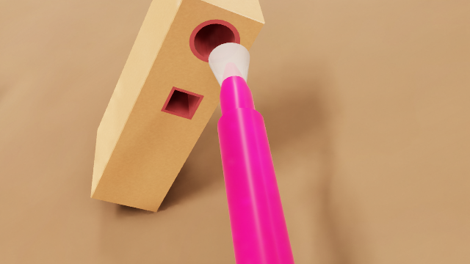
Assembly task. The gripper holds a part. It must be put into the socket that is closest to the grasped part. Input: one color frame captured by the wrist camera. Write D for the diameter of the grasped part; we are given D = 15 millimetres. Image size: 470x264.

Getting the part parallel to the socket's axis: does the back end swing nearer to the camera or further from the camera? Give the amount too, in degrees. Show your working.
If it were straight, the part would be seen about 35° from end-on
It's seen about 39° from end-on
Its back end leans 39 - 35 = 4° further from the camera, so its leading end points nearer to the camera
Answer: 4° nearer
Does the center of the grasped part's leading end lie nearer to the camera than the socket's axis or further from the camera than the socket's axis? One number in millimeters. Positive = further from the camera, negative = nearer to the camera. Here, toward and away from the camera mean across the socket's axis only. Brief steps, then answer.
Leading end at (228,56), socket at (214,41)
Gap along the axis ≈ 13.7 mm
Pushed straight in, it lands at (224,35)
Its miss has a component of 4.3 px nearer to the camera
Scale that way ≈ 2.24 px/mm
Offset = 4.3 / 2.24 = 1.9 mm
Answer: -1.9
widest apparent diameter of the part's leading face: 39 px
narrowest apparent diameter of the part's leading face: 30 px
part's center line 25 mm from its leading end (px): (236,103)
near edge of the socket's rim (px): (211,23)
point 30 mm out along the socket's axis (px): (222,89)
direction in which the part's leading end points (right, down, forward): [-0.12, -0.72, 0.69]
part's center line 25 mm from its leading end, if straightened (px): (236,99)
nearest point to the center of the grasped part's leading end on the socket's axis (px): (218,62)
